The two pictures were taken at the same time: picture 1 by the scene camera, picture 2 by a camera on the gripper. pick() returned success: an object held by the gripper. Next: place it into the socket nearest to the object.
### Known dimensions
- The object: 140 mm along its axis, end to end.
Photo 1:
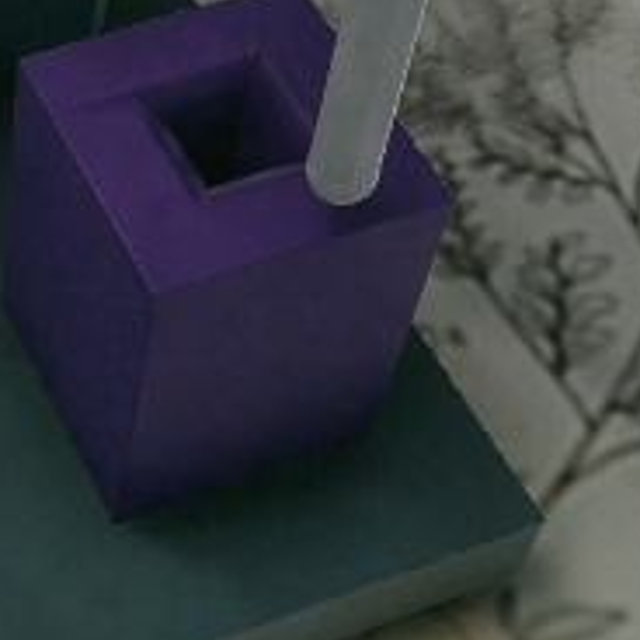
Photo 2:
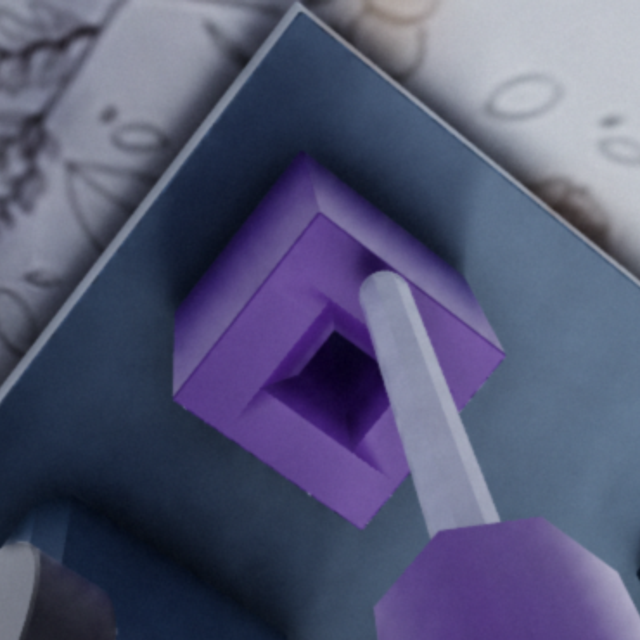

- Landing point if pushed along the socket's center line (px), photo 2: [380, 283]
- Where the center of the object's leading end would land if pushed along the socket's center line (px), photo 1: [330, 213]

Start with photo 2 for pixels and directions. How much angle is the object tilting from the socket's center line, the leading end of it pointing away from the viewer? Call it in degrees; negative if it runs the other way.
-1

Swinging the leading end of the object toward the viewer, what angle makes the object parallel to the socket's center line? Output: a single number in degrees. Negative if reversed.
-1
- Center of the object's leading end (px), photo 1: [337, 191]
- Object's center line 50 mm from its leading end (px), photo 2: [438, 451]

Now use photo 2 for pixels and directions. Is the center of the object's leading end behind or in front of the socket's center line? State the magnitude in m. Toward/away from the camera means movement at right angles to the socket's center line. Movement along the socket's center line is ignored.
In front, 0.0088 m

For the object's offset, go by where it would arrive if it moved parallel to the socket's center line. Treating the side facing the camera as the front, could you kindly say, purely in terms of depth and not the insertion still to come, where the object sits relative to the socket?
In front of it
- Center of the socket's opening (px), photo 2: [341, 377]
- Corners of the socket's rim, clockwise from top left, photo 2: [332, 306], [413, 367], [350, 445], [268, 386]
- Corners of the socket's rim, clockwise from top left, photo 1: [136, 95], [260, 58], [327, 156], [198, 196]
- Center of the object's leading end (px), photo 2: [382, 290]

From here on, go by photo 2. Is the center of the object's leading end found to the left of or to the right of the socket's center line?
Right

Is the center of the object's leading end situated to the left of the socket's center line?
No
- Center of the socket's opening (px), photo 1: [230, 125]
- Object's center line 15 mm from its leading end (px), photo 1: [371, 56]
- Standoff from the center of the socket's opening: 0.0027 m
